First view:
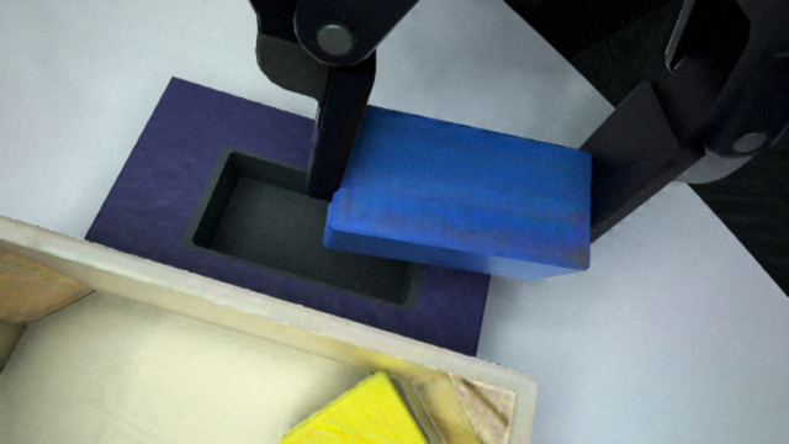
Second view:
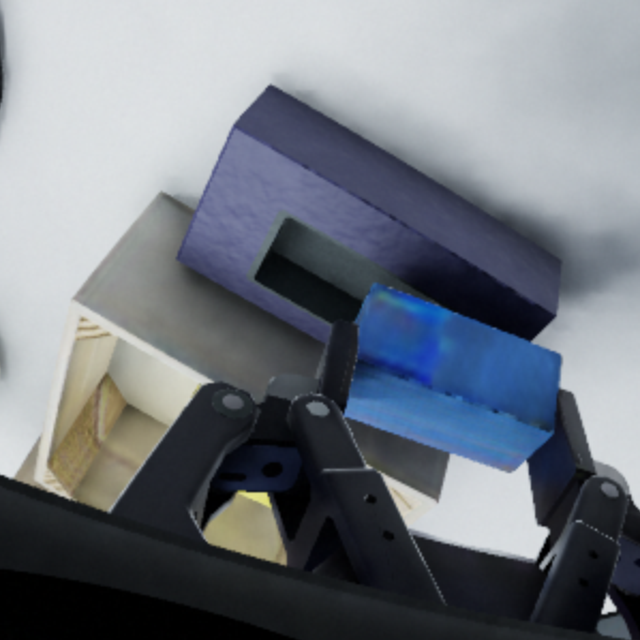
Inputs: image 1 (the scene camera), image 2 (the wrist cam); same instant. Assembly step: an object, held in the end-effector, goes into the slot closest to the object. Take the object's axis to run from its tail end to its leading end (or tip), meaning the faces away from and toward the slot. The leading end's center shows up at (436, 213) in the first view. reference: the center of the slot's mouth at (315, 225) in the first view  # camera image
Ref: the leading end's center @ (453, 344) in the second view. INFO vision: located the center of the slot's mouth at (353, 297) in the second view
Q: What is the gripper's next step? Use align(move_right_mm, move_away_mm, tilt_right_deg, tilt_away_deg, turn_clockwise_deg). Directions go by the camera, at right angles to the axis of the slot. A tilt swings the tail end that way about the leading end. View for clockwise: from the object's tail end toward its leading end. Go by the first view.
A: align(-31.2, -11.3, -5, 7, 9)
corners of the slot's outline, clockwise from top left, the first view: (231, 150), (429, 209), (405, 306), (189, 243)
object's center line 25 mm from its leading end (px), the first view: (467, 189)
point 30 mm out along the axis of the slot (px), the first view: (314, 180)
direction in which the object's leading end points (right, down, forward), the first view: [-0.20, 0.20, 0.96]
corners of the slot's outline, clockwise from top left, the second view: (286, 215), (461, 317), (414, 370), (252, 279)
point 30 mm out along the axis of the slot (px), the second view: (325, 364)
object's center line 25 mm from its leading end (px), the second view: (439, 414)
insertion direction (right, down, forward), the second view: [0.20, -0.67, 0.71]
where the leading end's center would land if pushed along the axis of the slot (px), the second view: (458, 327)
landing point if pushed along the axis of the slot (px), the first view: (430, 223)
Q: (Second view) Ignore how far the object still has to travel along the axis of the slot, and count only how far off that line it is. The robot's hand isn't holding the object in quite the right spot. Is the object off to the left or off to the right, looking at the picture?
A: It's off to the right.
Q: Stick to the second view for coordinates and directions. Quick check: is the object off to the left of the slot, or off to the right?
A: It's off to the right.
